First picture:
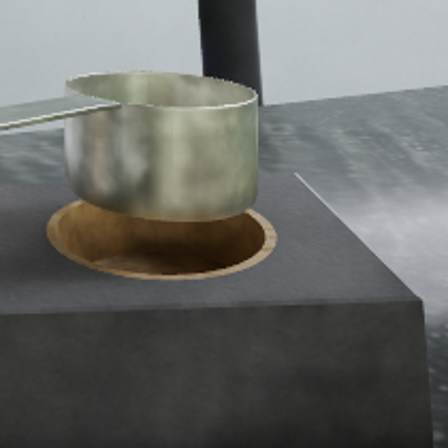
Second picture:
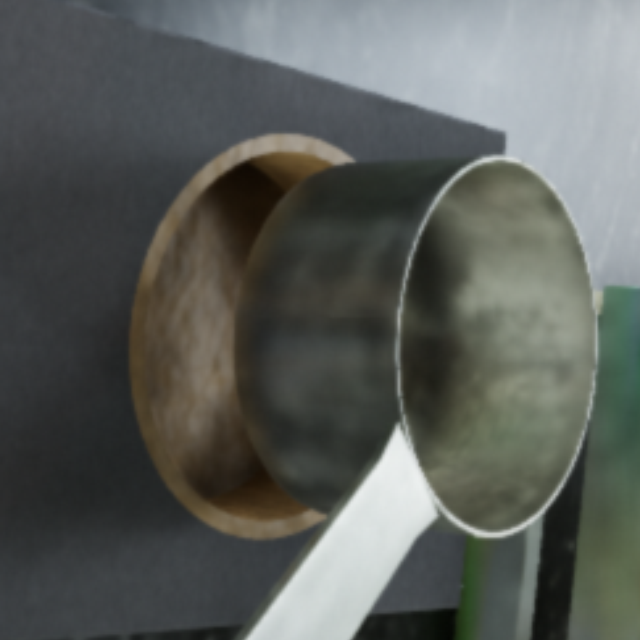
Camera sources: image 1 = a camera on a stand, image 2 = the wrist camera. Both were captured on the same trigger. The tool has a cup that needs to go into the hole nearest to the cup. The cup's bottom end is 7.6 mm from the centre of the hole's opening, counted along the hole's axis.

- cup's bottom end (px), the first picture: (159, 194)
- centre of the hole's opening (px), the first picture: (157, 229)
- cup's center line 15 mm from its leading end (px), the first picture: (159, 127)
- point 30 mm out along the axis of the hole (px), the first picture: (148, 96)
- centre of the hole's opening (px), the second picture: (287, 334)
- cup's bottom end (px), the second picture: (337, 337)
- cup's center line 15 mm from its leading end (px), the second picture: (440, 341)
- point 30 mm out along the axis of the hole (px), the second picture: (480, 356)
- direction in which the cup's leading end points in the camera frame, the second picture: [-0.79, 0.04, 0.61]
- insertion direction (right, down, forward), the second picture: [-0.73, 0.00, 0.68]
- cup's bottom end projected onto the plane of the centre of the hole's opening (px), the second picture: (292, 332)
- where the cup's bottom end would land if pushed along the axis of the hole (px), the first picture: (161, 228)
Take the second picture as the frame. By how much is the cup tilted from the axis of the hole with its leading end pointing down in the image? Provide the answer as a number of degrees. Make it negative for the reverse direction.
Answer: 3
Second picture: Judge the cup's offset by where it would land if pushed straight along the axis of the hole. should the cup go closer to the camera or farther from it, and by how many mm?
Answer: closer to the camera, 0.9 mm
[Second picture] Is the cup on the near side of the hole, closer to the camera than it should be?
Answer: No
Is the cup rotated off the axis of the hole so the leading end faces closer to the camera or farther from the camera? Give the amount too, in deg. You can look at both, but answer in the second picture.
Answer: 4 degrees closer
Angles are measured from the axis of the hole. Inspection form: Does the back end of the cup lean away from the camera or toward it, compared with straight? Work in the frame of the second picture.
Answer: The back end leans 4° away from the camera.
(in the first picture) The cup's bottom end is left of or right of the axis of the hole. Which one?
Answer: right
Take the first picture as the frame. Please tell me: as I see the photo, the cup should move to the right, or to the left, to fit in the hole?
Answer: To the left
